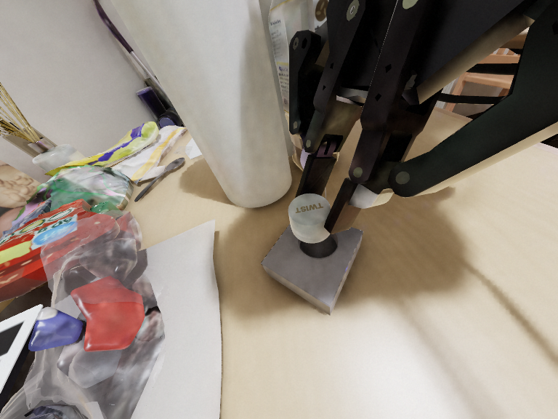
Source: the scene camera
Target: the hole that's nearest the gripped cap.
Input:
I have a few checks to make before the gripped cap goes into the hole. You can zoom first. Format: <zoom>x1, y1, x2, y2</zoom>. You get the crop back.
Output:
<zoom>250, 200, 350, 300</zoom>
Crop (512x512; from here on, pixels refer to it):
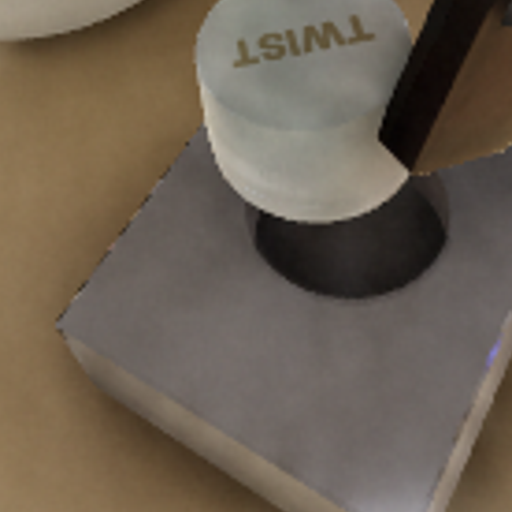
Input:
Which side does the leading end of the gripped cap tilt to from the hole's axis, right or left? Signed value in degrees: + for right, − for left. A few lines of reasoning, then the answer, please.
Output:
Leading end at (313, 128)
20 mm back along its center line: (303, 48)
If it were straight, that would be at (301, 41)
The difference has a component of 0.9 px right
At about 7.34 px/mm, that's 0.9 / 7.34 = 0.1 mm
Its upper end leans asin(0.1 / 20) = 0° that way
So: 0
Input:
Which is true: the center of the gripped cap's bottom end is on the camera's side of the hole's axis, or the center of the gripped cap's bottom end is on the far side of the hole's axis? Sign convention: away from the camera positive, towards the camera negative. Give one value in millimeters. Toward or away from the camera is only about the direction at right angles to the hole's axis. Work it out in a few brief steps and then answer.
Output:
Leading end at (313, 128), hole at (344, 204)
Gap along the axis ≈ 16.5 mm
Pushed straight in, it lands at (321, 187)
Its miss has a component of 19.0 px away from the camera
Scale that way ≈ 5.16 px/mm
Offset = 19.0 / 5.16 = 3.7 mm
So: 3.7
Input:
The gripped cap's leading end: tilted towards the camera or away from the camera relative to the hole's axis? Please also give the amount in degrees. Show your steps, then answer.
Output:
Leading end at (313, 128)
20 mm back along its center line: (303, 48)
If it were straight, that would be at (301, 41)
The difference has a component of 6.9 px towards the camera
At about 5.38 px/mm, that's 6.9 / 5.38 = 1.3 mm
Its upper end leans asin(1.3 / 20) = 4° that way, so its leading end points away from the camera
So: 4° away
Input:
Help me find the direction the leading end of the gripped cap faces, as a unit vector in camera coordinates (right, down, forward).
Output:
[0.21, 0.62, 0.76]
